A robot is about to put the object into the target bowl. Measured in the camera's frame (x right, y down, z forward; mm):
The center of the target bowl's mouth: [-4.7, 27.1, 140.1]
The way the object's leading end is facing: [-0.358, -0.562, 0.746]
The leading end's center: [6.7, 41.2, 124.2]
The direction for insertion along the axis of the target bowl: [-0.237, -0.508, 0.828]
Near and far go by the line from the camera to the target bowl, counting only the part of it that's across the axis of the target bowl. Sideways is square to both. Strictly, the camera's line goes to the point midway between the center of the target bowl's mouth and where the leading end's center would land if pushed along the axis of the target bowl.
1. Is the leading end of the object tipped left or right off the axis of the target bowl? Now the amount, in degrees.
5.9 deg left
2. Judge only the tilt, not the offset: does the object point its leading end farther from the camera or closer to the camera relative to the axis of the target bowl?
closer
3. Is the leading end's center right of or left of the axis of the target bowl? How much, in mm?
5.1 mm right
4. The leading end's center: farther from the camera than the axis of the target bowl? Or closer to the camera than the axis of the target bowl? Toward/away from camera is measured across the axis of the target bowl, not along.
farther
